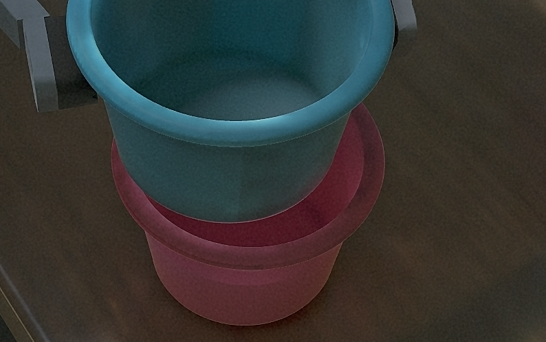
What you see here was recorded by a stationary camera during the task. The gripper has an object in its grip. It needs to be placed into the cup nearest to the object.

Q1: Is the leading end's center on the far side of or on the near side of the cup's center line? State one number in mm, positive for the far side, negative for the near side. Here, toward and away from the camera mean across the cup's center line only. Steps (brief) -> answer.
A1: Leading end at [226, 134], cup at [248, 149]
Gap along the axis ≈ 2.4 mm
Pushed straight in, it lands at [226, 140]
Its miss has a component of 8.0 px to the far side
Scale that way ≈ 3.05 px/mm
Offset = 8.0 / 3.05 = 2.6 mm
So: 2.6
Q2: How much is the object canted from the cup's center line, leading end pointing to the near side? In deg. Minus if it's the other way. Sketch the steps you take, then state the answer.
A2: If it were straight, the object would be seen about 39° from end-on
It's seen about 38° from end-on
Its rear end leans 39 - 38 = 1° to the near side, so its leading end points to the far side
So: -1
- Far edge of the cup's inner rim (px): [251, 61]
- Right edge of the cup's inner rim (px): [365, 154]
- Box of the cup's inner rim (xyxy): [132, 62, 364, 246]
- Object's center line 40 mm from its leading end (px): [231, 27]
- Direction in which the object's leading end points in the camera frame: [-0.06, 0.57, 0.82]
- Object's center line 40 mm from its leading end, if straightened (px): [230, 27]
